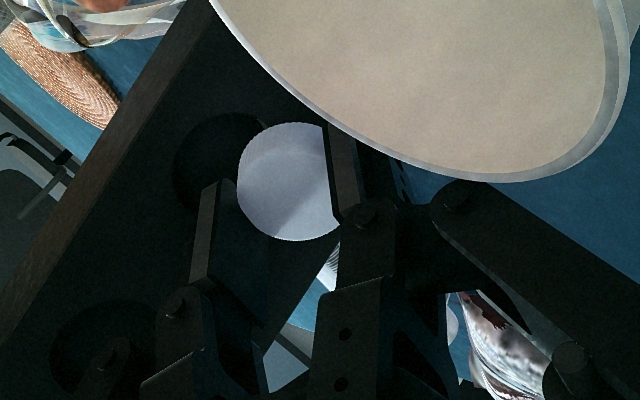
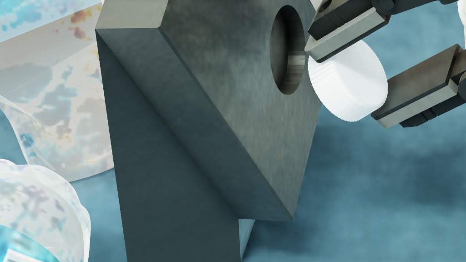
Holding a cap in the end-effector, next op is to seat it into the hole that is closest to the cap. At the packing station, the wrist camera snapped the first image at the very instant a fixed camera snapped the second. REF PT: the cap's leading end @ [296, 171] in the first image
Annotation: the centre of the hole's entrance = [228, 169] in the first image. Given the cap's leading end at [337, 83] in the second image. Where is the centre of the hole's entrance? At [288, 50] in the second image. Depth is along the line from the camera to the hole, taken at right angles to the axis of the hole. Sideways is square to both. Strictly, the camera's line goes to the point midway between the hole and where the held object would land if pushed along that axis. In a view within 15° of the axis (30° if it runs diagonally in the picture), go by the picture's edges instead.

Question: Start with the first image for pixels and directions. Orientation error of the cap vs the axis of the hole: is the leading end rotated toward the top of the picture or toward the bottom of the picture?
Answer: Up

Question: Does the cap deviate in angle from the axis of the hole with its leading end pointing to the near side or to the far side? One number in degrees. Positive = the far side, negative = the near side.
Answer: 12

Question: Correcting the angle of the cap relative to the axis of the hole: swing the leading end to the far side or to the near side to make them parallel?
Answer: Near side

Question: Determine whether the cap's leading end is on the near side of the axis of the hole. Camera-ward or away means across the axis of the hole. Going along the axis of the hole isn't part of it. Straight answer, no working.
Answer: No

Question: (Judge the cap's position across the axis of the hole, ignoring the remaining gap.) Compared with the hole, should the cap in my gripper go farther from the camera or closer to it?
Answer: It should go closer to the camera.
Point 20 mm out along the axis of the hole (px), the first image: [256, 193]
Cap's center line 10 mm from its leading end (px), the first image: [296, 192]
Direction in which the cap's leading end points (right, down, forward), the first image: [-0.02, -0.59, 0.81]
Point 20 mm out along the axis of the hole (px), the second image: [337, 49]
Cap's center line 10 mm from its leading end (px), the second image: [357, 71]
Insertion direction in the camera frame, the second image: [-0.90, -0.02, 0.43]
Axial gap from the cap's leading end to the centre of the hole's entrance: 18 mm
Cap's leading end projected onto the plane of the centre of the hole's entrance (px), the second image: [292, 83]
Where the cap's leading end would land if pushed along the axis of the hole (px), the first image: [267, 151]

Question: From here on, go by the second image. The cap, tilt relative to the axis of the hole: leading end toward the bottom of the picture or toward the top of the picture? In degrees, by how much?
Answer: 26 deg down

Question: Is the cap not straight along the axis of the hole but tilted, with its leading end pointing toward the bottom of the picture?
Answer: Yes
